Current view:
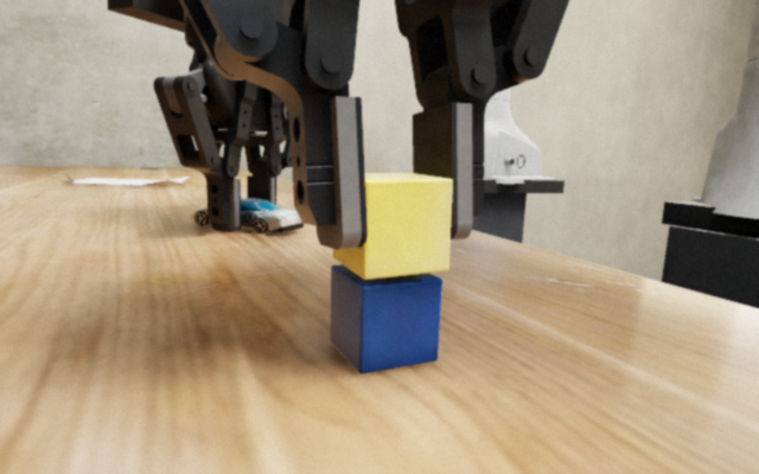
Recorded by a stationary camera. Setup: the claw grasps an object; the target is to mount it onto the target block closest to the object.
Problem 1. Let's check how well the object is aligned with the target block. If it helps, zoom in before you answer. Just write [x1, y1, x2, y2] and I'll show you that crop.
[250, 160, 460, 370]
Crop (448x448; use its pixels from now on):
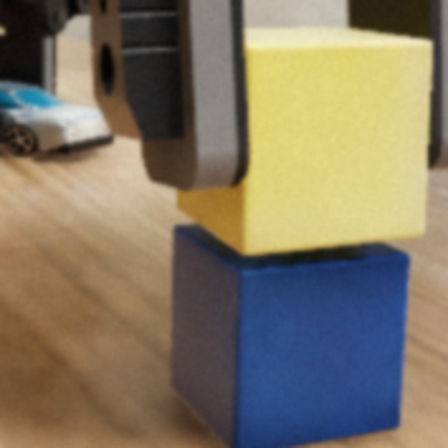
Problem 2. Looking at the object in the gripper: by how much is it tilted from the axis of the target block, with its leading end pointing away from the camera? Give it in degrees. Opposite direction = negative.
1
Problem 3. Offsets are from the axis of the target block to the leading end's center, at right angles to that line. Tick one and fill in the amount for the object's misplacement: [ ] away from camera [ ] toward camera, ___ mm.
Toward camera, 2.4 mm
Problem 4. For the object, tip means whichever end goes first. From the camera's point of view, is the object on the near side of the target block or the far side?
The near side.
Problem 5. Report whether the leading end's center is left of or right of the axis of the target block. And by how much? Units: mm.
right, 0.9 mm
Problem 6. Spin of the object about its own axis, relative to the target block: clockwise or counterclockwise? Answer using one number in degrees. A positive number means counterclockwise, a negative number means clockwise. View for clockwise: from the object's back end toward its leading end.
-1
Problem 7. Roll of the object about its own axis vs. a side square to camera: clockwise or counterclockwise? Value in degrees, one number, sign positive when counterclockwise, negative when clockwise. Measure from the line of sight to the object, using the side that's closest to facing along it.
25
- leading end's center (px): (294, 223)
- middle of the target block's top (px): (287, 238)
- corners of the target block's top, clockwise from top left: (170, 223), (325, 213), (414, 253), (239, 270)
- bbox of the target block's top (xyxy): [170, 213, 414, 270]
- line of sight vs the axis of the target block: 76 degrees
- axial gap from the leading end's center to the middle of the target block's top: 2.8 mm
